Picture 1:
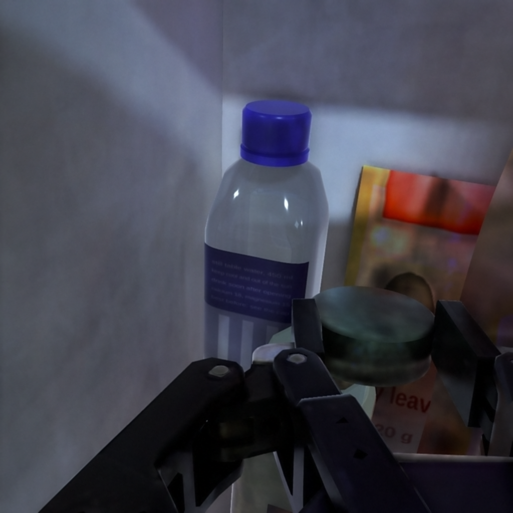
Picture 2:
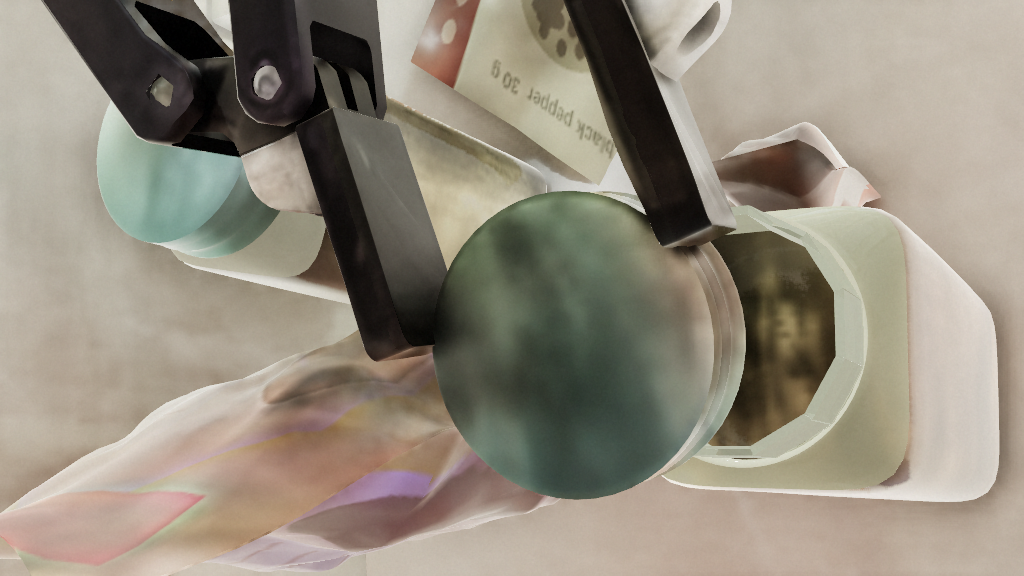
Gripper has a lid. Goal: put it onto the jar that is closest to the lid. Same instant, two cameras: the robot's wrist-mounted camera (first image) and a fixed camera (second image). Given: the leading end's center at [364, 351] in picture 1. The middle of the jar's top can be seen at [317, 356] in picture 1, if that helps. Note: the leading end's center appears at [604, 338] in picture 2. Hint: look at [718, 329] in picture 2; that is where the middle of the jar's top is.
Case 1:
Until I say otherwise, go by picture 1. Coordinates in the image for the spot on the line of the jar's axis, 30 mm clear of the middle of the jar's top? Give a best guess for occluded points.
[326, 287]
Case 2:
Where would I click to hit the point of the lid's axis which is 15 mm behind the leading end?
[369, 312]
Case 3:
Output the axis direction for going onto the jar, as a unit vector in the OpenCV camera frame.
[-0.04, 0.87, 0.49]
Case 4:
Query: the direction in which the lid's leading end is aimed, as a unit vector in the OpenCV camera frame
[-0.05, 0.95, 0.32]
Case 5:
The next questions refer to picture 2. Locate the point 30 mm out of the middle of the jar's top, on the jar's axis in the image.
[642, 300]
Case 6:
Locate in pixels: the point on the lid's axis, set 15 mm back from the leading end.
[567, 343]
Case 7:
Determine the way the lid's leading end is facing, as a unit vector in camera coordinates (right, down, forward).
[0.43, -0.02, 0.90]
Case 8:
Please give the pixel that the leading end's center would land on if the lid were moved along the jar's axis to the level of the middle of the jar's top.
[622, 343]
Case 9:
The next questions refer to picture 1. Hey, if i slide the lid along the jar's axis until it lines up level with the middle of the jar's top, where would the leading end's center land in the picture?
[361, 365]
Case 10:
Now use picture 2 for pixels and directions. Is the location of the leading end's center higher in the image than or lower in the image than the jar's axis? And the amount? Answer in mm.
Lower, 6.7 mm
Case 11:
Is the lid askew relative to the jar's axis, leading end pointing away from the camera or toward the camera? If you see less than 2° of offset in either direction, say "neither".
Away
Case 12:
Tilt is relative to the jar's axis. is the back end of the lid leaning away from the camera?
no
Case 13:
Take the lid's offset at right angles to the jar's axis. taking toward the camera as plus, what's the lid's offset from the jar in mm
-14.6 mm
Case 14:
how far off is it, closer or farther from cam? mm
farther, 14.6 mm
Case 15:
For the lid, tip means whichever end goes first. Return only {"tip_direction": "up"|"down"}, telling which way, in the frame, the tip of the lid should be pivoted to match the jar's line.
{"tip_direction": "down"}
